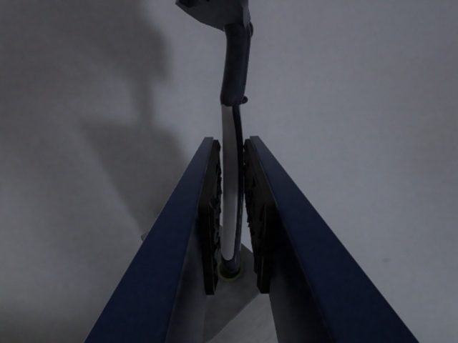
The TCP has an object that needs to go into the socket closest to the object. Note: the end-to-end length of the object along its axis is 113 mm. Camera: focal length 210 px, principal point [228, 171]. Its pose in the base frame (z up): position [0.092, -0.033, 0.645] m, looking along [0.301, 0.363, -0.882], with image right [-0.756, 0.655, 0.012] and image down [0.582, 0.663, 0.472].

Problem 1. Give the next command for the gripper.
Swing the object's back end 15.2° left, pivoting on its leading end. Shift the object 0.7 mm left and 2.9 mm away from the camera. Then guide it straight in.
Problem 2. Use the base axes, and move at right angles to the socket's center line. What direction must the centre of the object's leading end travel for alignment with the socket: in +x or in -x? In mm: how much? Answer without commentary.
+x, 1.4 mm
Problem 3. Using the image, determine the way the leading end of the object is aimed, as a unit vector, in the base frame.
[0.65, 0.75, 0.06]
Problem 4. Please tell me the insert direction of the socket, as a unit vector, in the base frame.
[0.44, 0.90, 0.00]
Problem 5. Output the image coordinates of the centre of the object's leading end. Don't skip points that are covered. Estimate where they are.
[230, 266]
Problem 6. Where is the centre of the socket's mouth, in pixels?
[229, 267]
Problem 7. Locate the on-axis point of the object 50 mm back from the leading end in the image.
[231, 180]
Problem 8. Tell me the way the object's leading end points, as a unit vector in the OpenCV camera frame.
[0.00, 0.91, 0.41]
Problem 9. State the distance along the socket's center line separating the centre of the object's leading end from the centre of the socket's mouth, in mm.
3.7 mm
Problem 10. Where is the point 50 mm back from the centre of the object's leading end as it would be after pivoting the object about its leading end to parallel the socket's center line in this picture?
[200, 187]
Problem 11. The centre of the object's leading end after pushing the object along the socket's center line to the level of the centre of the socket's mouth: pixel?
[232, 271]
